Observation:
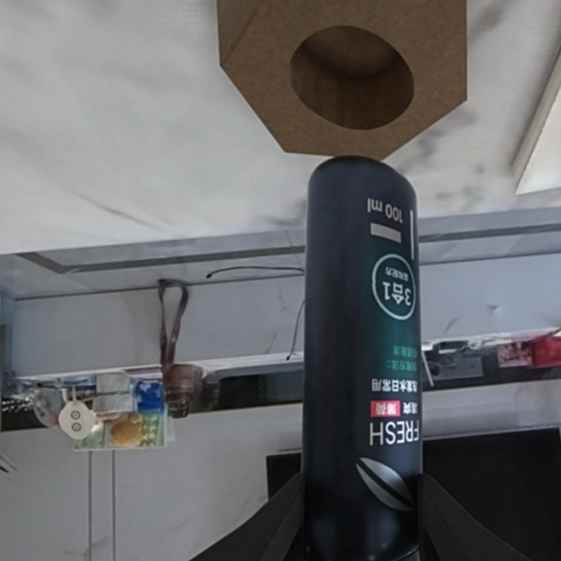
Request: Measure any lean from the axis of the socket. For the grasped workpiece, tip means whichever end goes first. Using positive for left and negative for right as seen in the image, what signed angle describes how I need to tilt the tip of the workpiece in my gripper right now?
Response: 5°

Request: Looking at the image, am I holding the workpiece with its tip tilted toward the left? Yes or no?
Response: No

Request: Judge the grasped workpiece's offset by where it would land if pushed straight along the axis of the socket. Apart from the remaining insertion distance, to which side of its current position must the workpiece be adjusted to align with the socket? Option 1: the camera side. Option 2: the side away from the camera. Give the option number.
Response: 1

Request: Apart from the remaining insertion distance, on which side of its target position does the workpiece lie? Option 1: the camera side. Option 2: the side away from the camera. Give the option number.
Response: 2
